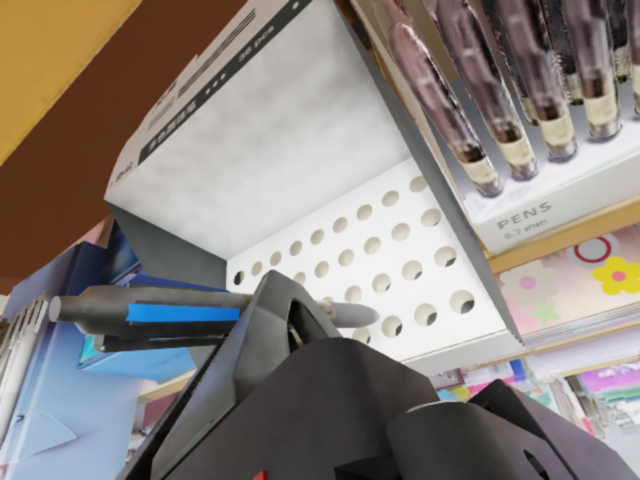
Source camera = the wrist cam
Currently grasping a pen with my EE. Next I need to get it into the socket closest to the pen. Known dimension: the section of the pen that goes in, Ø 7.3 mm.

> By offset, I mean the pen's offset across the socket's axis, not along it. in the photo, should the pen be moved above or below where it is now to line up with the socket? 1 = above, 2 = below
2

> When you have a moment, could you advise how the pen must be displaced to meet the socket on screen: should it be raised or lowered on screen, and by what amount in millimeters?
Lowered, 1.3 mm

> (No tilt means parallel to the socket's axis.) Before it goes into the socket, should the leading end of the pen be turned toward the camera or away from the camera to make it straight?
toward

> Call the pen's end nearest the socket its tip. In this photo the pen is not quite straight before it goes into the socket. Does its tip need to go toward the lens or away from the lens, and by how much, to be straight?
Toward the lens, 9°

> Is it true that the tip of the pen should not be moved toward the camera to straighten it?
No

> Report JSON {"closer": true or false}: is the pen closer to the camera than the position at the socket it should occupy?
{"closer": false}

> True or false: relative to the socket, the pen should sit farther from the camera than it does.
False

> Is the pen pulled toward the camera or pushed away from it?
pushed

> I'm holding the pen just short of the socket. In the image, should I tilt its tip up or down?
Down

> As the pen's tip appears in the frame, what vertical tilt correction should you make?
Tip tilted down

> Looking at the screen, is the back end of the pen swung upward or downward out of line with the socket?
downward
